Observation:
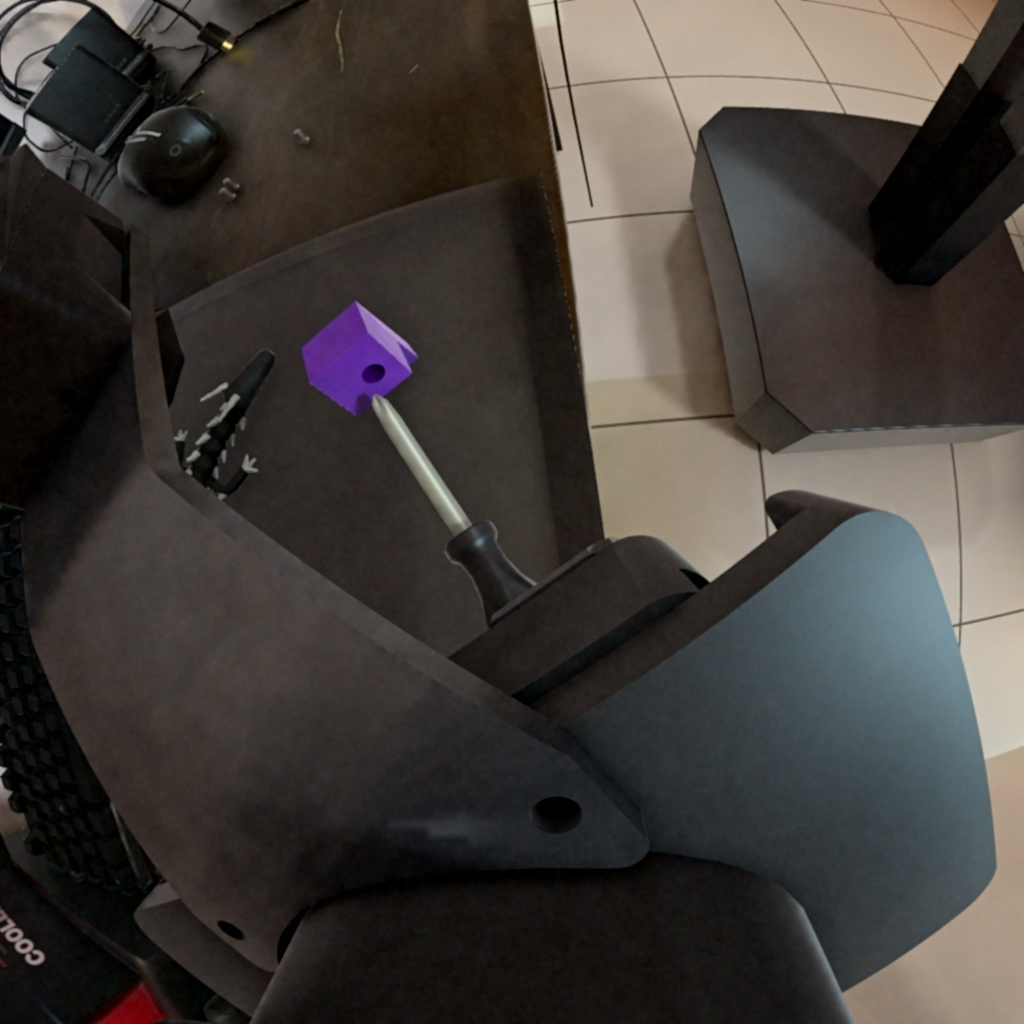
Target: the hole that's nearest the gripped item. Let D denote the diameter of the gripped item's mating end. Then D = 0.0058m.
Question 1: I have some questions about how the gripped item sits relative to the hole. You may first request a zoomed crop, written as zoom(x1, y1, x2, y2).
zoom(310, 320, 470, 480)
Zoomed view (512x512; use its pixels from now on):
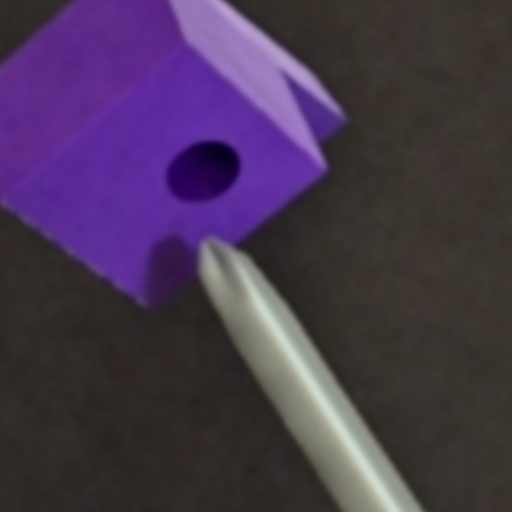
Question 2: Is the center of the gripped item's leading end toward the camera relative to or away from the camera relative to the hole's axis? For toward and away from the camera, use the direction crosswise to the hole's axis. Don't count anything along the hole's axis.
Away
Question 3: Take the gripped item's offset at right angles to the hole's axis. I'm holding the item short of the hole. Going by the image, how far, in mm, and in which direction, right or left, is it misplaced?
2.0 mm, left
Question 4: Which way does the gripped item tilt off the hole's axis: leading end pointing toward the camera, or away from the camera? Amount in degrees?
Toward, 16°
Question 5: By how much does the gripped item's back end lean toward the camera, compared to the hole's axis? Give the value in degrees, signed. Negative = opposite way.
-16
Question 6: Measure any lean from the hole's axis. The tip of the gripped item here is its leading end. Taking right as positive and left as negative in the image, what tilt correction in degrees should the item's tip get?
10°
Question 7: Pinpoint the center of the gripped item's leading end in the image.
(207, 242)
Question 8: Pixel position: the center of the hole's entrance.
(203, 172)
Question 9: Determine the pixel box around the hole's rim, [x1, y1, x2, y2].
[165, 140, 240, 203]
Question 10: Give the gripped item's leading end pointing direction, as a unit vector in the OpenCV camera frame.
[-0.56, -0.80, 0.20]
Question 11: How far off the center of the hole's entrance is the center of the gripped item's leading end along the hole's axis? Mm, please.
8.7 mm
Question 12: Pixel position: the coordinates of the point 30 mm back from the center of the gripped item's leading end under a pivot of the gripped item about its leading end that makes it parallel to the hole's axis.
(295, 467)
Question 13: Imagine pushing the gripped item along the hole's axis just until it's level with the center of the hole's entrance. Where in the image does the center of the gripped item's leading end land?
(187, 187)
